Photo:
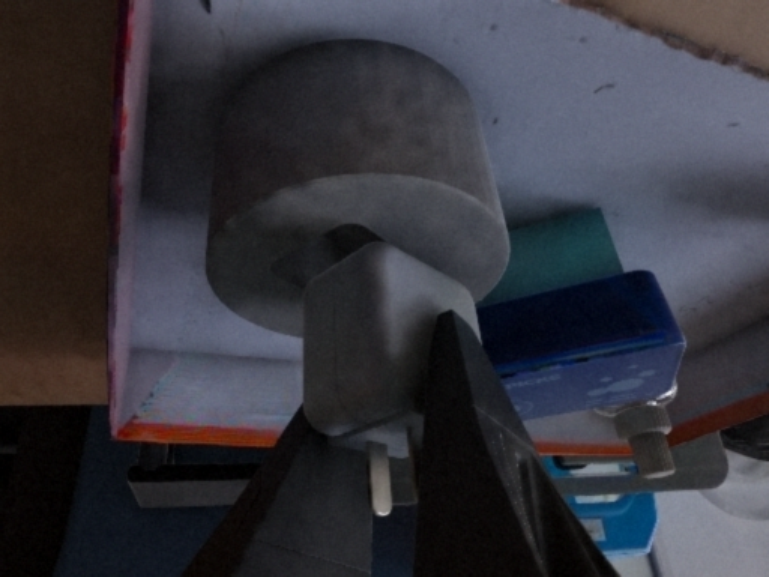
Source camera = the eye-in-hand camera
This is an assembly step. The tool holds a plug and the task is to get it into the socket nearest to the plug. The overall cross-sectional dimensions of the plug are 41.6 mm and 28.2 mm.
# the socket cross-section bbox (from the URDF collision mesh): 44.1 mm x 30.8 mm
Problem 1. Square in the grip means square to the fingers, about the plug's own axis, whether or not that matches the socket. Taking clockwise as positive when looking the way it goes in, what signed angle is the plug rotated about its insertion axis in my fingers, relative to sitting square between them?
-7.6°
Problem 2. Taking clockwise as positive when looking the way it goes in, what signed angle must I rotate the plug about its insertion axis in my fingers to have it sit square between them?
7.6°
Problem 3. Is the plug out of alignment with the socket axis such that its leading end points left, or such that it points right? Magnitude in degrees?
right, 0.7 degrees
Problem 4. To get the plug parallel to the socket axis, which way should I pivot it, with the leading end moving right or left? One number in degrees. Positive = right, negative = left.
-0.7
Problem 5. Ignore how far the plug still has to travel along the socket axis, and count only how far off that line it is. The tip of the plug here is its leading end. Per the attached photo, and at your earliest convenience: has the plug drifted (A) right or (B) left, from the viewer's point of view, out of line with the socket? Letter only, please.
A
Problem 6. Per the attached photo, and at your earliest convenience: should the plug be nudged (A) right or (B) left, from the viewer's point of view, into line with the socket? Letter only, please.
B
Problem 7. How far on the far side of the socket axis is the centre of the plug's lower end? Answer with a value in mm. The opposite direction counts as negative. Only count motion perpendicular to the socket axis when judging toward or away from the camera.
-2.8
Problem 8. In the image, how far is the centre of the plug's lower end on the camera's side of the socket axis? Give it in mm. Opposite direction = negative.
2.8
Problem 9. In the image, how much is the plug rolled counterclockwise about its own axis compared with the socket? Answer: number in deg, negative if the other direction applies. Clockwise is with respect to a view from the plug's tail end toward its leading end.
6.9
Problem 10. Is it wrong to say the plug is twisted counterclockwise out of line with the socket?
No
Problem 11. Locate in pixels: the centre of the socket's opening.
[360, 277]
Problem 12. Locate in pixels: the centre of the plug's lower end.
[389, 280]
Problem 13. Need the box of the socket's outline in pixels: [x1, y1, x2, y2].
[262, 217, 449, 322]
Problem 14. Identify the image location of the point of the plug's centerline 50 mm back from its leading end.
[407, 470]
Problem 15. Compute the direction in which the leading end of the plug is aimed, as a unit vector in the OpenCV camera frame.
[-0.08, -0.85, 0.51]
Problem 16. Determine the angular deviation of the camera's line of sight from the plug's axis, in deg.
58.4 degrees
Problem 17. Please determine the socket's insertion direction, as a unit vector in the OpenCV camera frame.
[-0.09, -0.86, 0.51]
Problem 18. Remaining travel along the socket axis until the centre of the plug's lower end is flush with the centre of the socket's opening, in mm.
3.4 mm
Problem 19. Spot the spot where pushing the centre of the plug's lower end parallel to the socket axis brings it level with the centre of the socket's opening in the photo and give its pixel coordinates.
[388, 269]
